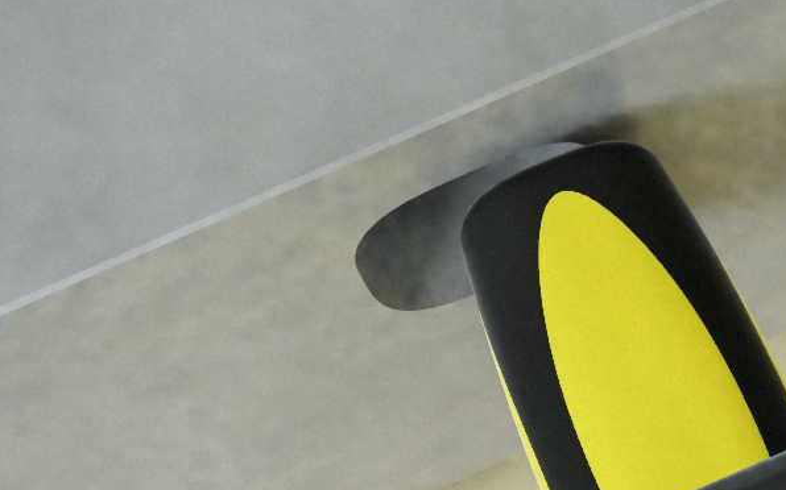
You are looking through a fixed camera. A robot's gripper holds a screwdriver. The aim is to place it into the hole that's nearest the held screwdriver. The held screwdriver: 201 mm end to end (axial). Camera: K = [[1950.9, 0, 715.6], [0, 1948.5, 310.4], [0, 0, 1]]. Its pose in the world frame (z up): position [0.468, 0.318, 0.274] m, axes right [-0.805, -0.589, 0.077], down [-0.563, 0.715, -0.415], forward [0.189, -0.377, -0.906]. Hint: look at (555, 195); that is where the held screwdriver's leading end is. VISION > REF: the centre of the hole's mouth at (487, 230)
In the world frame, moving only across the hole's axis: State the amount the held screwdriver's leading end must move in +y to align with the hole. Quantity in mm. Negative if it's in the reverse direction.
6.2

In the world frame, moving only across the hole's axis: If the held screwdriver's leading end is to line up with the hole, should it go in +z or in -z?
-z

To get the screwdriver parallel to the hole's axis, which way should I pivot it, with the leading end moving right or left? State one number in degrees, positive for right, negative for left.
-1

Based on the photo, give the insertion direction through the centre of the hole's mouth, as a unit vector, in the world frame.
[0.87, -0.49, 0.00]

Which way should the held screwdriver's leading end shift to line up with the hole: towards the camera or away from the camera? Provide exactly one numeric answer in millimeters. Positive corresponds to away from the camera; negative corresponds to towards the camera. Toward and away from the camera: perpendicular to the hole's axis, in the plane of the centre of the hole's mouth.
4.4

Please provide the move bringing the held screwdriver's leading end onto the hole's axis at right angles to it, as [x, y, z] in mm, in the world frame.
[3.4, 6.2, -5.8]

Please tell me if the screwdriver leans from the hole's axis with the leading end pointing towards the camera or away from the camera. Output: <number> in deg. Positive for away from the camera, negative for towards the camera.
4

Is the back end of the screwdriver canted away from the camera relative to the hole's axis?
No

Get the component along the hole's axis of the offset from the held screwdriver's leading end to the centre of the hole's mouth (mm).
1.7

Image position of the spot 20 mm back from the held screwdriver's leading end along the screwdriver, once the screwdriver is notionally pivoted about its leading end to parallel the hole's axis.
(632, 357)

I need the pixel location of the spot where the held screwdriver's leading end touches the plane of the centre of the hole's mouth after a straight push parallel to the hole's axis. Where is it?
(548, 182)

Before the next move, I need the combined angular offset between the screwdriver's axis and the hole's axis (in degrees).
4

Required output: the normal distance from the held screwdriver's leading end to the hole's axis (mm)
9.1
